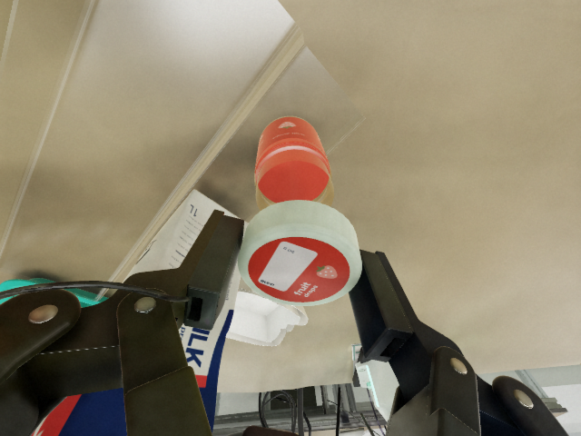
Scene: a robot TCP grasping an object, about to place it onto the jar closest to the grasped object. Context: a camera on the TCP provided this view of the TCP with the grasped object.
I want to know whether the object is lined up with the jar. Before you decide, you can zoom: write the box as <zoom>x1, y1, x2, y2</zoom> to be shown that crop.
<zoom>210, 120, 400, 310</zoom>
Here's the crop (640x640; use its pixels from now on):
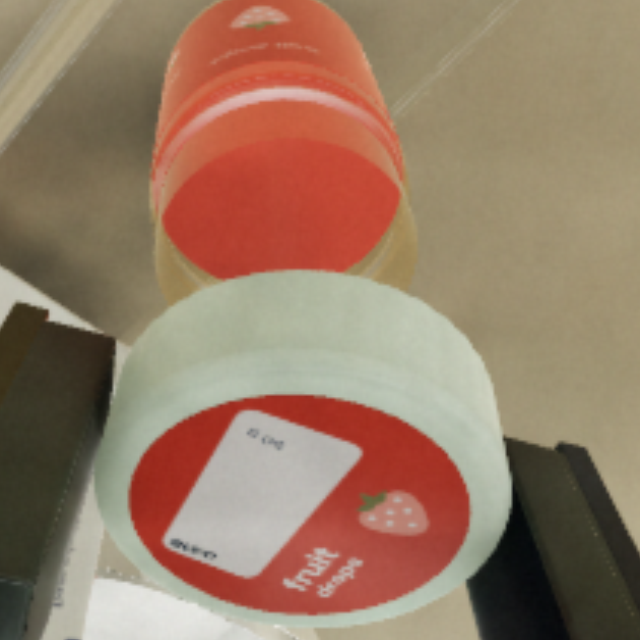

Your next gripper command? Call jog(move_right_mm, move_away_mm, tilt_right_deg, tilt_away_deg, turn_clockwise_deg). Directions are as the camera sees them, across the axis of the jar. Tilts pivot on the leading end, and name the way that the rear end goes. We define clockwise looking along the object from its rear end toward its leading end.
jog(0.6, -4.4, 7, 0, 0)

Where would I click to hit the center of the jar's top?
(286, 262)

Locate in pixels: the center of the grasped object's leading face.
(303, 422)

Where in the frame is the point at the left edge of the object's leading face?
(122, 429)

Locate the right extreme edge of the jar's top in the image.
(419, 245)

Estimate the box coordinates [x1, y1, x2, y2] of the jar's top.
[155, 140, 418, 363]

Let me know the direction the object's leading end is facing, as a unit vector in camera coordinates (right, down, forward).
[0.06, -0.63, 0.78]

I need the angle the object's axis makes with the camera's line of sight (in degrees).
45°

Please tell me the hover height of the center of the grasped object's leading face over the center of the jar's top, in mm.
35.9 mm

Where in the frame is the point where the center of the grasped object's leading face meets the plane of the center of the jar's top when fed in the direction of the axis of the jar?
(286, 282)
